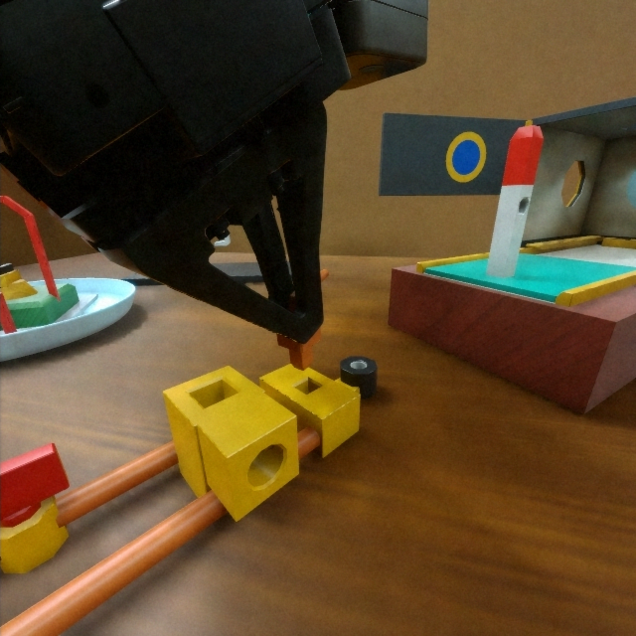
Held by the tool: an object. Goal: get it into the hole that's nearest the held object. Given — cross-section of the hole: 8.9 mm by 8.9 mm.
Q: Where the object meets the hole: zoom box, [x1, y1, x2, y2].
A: [250, 310, 350, 410]
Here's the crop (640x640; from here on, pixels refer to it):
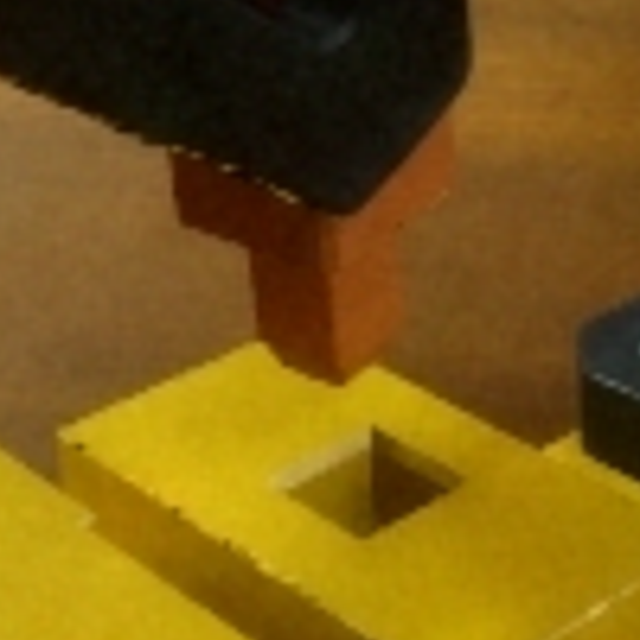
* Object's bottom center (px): (335, 361)
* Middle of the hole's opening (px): (366, 480)
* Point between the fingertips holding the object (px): (310, 95)
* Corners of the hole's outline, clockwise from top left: (272, 480), (370, 430), (460, 480), (362, 534)
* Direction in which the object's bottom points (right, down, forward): [0.07, 0.91, 0.41]
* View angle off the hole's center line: 57 deg
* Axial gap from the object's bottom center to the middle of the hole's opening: 6 mm
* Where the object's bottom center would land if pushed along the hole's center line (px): (338, 431)
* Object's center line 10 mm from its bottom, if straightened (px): (332, 241)
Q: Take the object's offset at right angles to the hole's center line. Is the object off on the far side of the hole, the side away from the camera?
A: Yes
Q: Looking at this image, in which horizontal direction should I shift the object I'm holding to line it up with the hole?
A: To the right.
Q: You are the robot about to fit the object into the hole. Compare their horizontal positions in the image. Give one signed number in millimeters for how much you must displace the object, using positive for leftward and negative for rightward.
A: -2 mm
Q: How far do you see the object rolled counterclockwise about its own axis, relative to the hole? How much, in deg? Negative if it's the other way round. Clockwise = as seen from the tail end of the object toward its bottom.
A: 9
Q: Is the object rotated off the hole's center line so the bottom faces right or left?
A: Right
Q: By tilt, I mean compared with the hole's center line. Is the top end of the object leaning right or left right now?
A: Left
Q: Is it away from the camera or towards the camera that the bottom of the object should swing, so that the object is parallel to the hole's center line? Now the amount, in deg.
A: 4 deg towards
